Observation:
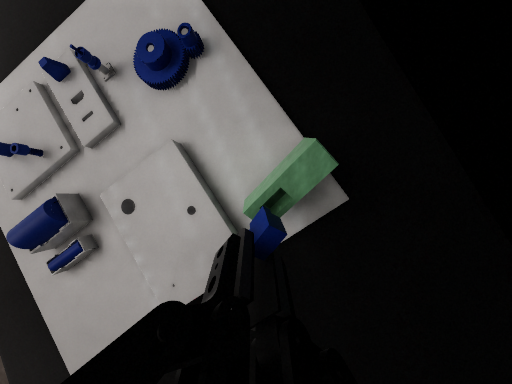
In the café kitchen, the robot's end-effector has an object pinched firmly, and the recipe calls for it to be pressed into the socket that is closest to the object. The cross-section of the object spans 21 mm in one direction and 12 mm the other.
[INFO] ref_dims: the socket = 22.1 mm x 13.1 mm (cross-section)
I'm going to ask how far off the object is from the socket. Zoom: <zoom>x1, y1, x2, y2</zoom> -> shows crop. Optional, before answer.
<zoom>200, 150, 310, 260</zoom>
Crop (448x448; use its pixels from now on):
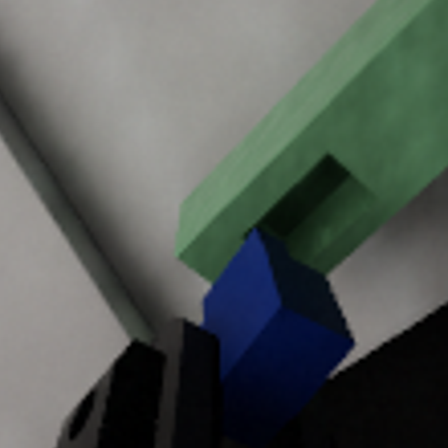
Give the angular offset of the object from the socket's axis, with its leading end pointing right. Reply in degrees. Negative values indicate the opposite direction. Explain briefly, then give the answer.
Leading end at (247, 274)
20 mm back along its center line: (265, 352)
If it were straight, that would be at (254, 349)
The difference has a component of 9.9 px right
At about 7.2 px/mm, that's 9.9 / 7.2 = 1.4 mm
Its back end leans asin(1.4 / 20) = 4° that way, so its leading end points left
So: -4
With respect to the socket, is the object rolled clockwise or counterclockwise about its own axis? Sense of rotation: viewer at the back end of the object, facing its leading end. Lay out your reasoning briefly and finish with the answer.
Across its leading end, its midline runs from (220, 310) to (275, 237)
Matched to the socket, that would run from (214, 306) to (281, 241)
So it's rolled about 9° counterclockwise
So: Counterclockwise
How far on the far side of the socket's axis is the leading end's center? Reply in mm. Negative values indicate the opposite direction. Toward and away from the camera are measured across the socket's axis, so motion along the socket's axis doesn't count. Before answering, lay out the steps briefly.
Leading end at (247, 274), socket at (309, 217)
Gap along the axis ≈ 9.8 mm
Pushed straight in, it lands at (244, 246)
Its miss has a component of 16.1 px farther from the camera
Scale that way ≈ 4.9 px/mm
Offset = 16.1 / 4.9 = 3.3 mm
So: +3.3
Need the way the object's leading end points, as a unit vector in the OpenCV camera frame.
[-0.09, -0.38, 0.92]
